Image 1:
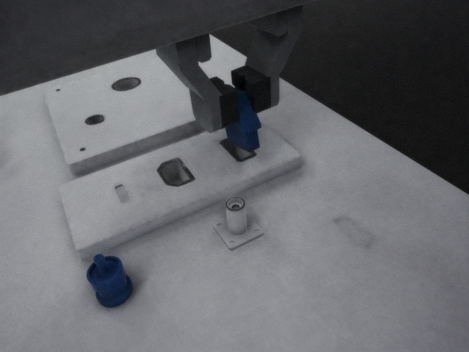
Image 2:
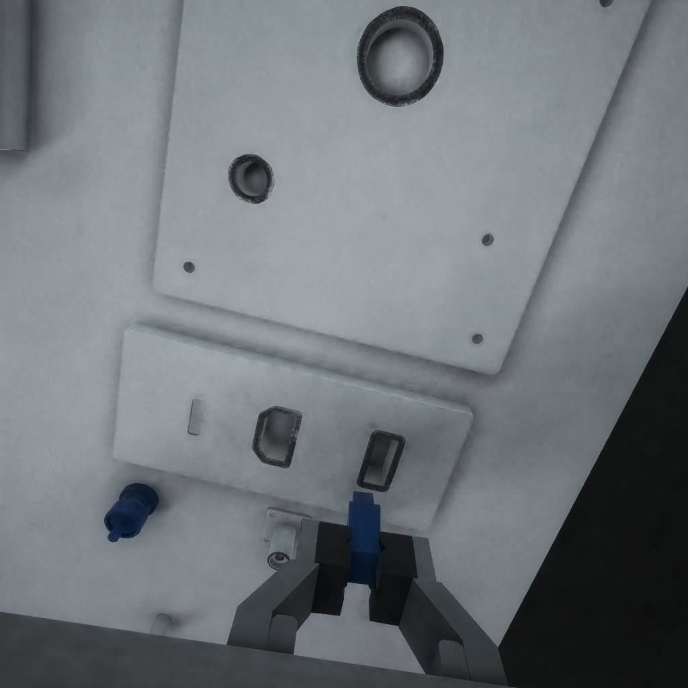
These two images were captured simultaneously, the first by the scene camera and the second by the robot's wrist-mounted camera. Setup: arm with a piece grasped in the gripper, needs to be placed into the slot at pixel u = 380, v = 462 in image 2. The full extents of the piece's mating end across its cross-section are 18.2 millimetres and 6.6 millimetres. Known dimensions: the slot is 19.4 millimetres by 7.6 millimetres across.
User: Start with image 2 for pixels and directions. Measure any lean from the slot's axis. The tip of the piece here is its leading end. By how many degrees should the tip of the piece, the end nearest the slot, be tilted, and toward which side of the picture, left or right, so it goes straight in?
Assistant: 2° to the right
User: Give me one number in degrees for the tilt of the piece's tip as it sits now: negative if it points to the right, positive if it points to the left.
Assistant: +2°
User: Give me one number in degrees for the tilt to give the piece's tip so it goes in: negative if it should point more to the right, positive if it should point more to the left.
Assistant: -2°
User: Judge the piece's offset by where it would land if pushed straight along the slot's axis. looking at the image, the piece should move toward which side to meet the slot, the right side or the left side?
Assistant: the right side
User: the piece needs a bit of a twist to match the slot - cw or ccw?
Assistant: cw
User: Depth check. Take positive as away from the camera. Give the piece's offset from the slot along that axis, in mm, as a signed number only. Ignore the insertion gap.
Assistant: +13.1
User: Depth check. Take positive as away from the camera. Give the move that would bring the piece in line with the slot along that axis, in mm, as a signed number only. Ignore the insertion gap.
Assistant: -13.1
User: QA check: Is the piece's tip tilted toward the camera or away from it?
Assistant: The tip is tilted 11° away from the camera.
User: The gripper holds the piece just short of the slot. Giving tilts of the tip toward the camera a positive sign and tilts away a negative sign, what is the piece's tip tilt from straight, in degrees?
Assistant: -11°
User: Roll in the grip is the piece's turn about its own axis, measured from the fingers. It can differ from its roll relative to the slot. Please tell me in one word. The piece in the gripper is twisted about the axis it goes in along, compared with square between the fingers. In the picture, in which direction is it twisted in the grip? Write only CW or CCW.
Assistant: CCW
